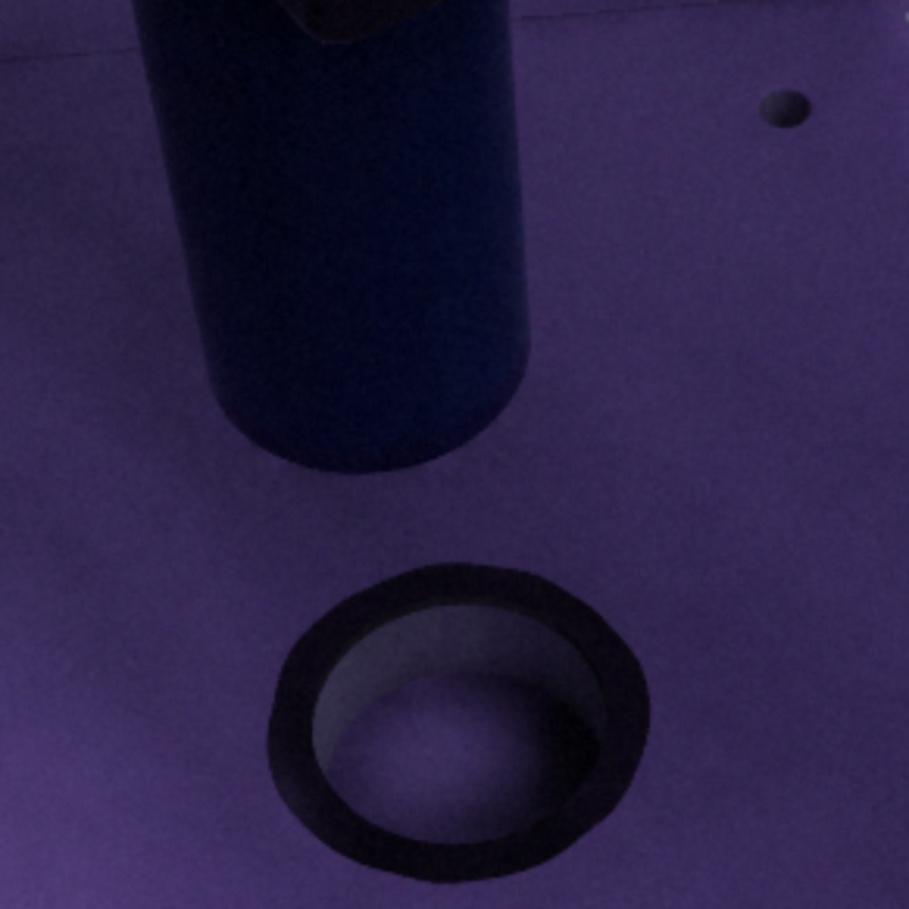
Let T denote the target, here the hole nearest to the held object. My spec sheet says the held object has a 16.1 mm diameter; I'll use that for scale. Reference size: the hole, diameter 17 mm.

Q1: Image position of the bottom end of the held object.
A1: [368, 348]
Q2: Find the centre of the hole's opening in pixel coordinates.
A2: [458, 716]
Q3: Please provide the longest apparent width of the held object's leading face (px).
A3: 325 px
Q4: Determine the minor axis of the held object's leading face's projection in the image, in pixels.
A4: 254 px
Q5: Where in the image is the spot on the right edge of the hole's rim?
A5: [607, 700]
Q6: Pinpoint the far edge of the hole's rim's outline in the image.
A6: [444, 595]
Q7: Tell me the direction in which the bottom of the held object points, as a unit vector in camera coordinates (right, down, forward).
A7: [0.06, 0.52, 0.85]
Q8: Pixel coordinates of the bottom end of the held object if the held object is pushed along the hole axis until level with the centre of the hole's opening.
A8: [413, 715]
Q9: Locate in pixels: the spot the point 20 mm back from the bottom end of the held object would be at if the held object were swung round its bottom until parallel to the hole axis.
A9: [332, 56]
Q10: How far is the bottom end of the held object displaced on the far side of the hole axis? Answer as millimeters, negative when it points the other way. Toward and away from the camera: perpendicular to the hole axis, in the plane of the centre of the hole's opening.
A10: 0
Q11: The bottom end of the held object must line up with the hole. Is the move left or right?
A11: Right
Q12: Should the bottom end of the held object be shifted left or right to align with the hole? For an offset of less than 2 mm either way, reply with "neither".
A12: Right
